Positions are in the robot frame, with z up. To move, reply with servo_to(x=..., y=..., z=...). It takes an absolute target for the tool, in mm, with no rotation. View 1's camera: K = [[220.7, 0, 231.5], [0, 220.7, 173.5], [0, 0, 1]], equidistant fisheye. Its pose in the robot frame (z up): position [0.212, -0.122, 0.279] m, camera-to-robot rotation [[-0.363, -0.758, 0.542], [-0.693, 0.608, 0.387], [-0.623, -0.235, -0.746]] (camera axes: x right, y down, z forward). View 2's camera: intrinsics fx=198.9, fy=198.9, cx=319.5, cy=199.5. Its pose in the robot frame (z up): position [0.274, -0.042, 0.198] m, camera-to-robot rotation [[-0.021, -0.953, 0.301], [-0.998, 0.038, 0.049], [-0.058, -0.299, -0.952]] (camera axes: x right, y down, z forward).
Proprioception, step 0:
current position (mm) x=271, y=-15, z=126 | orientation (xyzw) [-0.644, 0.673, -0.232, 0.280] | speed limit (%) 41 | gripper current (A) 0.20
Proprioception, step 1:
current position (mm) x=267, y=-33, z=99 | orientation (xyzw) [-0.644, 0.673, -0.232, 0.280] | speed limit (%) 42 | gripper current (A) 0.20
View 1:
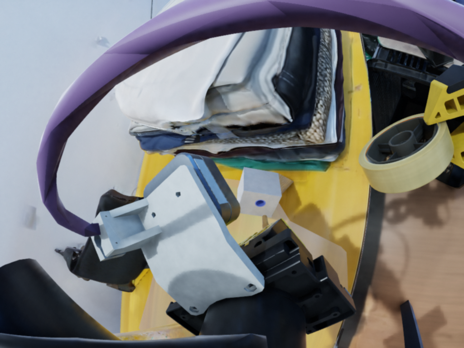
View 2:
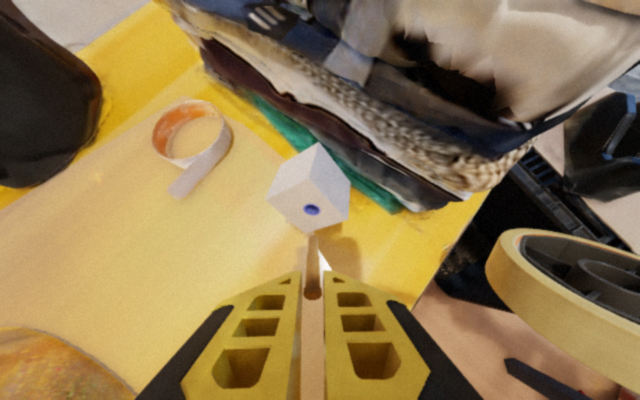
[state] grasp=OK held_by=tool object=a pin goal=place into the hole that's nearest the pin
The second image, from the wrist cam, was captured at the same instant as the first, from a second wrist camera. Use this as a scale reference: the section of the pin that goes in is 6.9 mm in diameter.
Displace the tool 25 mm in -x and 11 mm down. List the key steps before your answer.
Now at x=267, y=-33, z=99
Move by x=-25, y=0, z=-11
x: 267 - 25 = 242
y: -33 + 0 = -33
z: 99 - 11 = 88
Answer: servo_to(x=242, y=-33, z=88)

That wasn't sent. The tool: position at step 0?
x=271, y=-15, z=126

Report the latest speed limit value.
42%
